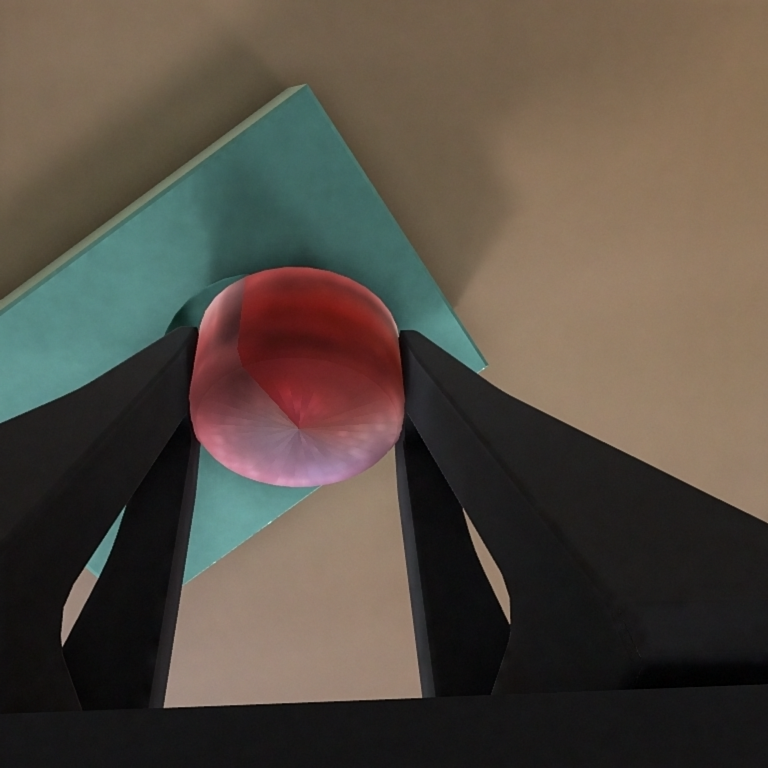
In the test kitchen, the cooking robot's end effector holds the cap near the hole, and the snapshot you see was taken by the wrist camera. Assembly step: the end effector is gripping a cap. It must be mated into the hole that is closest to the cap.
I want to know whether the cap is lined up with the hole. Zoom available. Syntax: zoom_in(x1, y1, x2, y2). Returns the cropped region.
zoom_in(120, 100, 530, 510)
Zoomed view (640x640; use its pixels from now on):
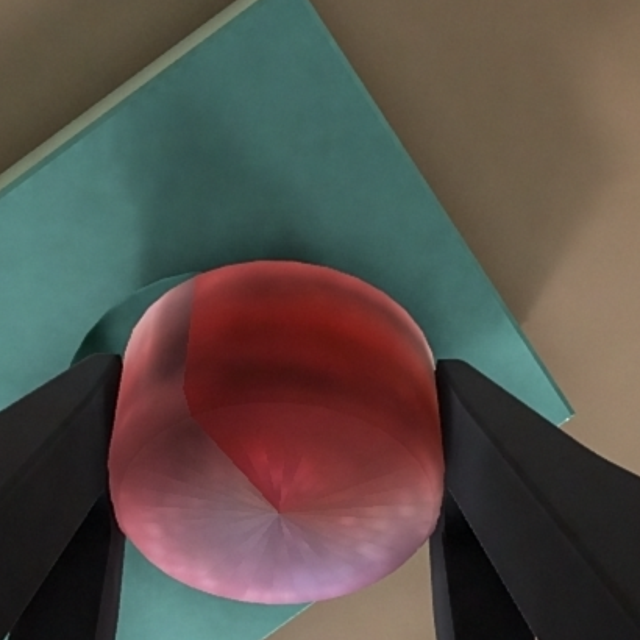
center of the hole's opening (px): [219, 421]
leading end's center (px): [282, 385]
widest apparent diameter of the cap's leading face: 312 px
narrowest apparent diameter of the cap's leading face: 225 px
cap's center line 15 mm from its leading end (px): [281, 496]
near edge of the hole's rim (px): [173, 275]
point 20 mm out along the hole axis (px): [234, 492]
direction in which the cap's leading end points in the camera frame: [-0.07, -0.73, 0.68]
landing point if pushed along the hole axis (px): [273, 363]
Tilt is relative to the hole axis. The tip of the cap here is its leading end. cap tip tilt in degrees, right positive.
13
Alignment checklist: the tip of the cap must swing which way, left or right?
left
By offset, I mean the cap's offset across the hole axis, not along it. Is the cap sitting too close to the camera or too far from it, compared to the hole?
Too close
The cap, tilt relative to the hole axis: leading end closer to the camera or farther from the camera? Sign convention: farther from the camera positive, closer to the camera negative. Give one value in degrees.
-24
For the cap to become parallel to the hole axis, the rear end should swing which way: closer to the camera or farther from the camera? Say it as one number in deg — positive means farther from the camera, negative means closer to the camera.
-24
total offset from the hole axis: 9.0 mm
